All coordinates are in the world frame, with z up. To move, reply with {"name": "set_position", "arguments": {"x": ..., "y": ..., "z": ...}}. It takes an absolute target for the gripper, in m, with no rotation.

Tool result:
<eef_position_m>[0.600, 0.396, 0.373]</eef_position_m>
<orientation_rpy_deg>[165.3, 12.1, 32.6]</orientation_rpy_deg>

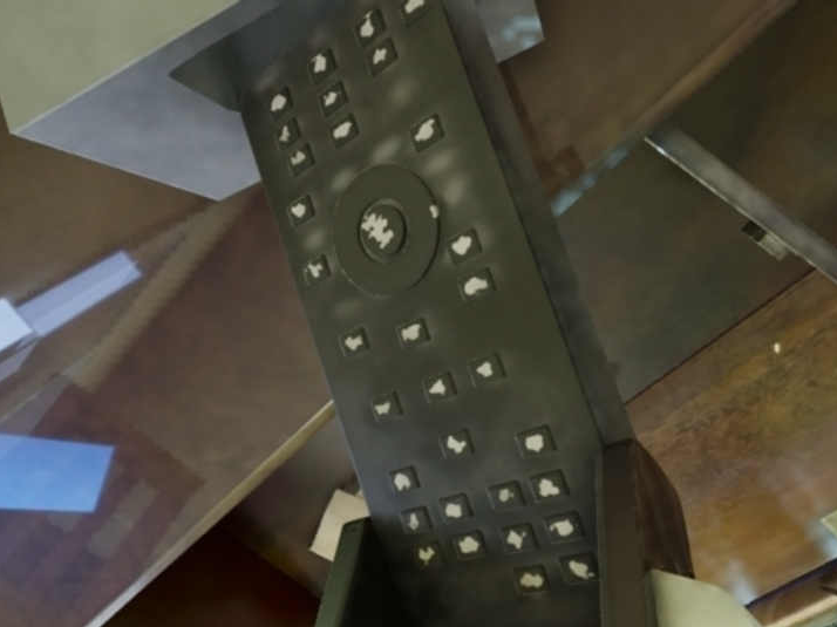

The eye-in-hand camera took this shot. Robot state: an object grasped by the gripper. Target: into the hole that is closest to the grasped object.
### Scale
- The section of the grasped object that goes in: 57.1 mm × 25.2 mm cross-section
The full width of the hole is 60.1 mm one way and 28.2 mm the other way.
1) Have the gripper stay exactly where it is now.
{"name": "set_position", "arguments": {"x": 0.600, "y": 0.396, "z": 0.373}}

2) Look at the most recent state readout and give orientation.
[165.3, 12.1, 32.6]
